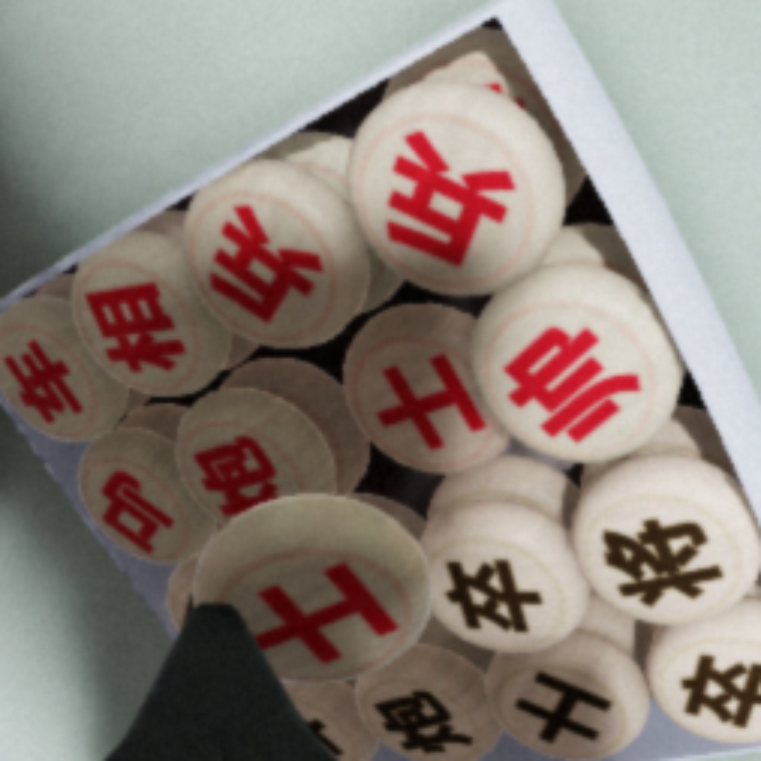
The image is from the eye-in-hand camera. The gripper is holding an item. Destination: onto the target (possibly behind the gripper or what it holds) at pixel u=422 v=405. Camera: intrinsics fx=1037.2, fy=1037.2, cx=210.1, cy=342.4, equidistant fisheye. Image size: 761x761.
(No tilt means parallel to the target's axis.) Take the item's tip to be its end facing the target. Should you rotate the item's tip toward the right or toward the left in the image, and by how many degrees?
Toward the right, 24°
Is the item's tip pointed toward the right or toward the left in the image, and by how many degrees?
Toward the left, 24°
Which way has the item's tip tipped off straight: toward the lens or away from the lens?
Away from the lens, by 11°.
